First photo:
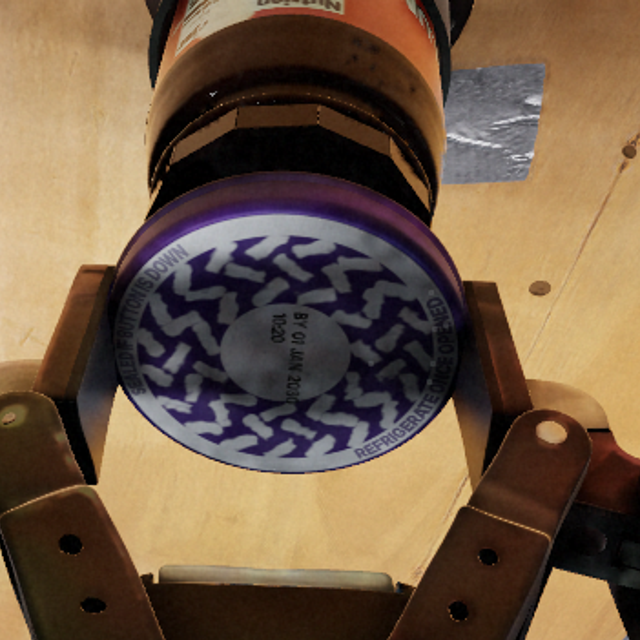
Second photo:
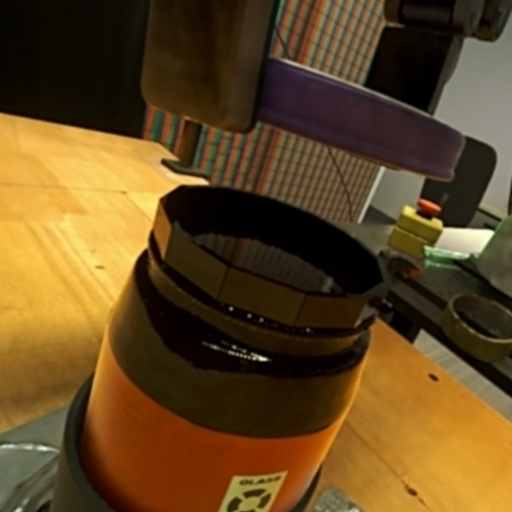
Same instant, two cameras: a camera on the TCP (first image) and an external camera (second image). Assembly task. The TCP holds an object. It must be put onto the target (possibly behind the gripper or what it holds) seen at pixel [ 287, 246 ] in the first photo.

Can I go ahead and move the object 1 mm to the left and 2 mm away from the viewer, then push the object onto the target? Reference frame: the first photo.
No. Tilt the object's back end 4° away from the viewer, pivoting on its leading end. Then make that move, and guide it straight on.
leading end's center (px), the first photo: (287, 323)
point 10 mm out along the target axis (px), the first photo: (285, 278)
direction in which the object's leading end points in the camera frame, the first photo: [0.03, -0.65, 0.76]
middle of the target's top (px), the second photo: (282, 232)
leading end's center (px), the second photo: (314, 131)
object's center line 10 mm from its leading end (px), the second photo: (328, 87)
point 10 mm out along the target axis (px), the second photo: (296, 196)
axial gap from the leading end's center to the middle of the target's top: 25 mm
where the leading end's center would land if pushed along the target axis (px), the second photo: (278, 228)
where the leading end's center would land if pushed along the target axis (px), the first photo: (293, 238)
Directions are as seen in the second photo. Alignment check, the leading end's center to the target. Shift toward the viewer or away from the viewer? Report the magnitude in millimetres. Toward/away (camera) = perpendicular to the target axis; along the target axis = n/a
toward, 2 mm
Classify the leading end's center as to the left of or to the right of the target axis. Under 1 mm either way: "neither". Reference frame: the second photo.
left
